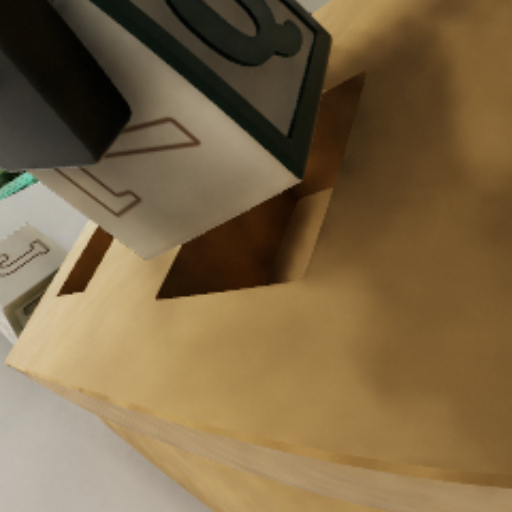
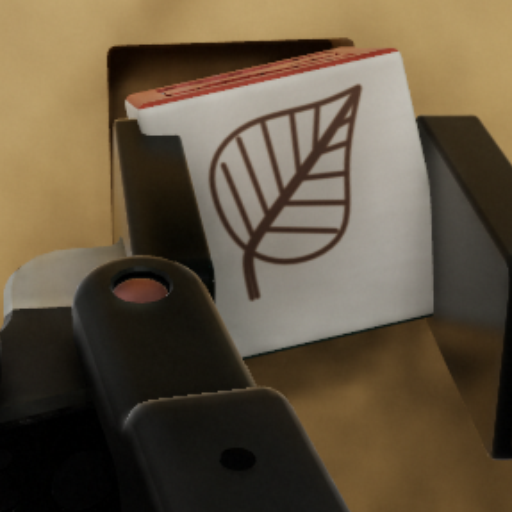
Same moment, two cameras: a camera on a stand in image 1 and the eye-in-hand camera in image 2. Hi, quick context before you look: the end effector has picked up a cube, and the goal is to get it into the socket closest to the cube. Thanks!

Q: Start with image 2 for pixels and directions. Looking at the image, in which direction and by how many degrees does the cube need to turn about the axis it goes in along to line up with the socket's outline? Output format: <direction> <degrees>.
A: clockwise 11
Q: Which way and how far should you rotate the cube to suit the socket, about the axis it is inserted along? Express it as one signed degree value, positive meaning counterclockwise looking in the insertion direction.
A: -11°
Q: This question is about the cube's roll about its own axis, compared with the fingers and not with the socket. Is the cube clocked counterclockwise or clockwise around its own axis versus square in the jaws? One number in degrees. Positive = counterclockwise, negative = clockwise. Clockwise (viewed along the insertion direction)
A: +11
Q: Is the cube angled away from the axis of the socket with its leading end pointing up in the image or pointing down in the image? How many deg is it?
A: 0°
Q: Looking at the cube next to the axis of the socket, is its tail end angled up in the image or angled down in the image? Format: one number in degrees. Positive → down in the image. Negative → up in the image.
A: 0
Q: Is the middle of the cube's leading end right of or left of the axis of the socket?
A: right
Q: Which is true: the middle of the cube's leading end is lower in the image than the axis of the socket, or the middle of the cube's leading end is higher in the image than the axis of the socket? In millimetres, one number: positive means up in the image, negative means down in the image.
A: -2
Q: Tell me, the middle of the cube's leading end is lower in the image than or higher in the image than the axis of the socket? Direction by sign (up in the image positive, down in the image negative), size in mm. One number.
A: -2
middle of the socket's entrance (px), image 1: [257, 191]
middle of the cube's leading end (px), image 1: [244, 149]
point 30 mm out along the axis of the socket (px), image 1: [87, 57]
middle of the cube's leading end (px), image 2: [260, 183]
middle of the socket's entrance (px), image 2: [234, 165]
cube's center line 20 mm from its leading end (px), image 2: [284, 199]
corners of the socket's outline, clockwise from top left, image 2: [105, 45], [354, 37], [363, 286], [114, 294]
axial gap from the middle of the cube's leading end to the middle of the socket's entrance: 5 mm
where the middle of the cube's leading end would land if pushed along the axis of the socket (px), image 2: [255, 179]
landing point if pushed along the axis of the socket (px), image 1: [272, 172]
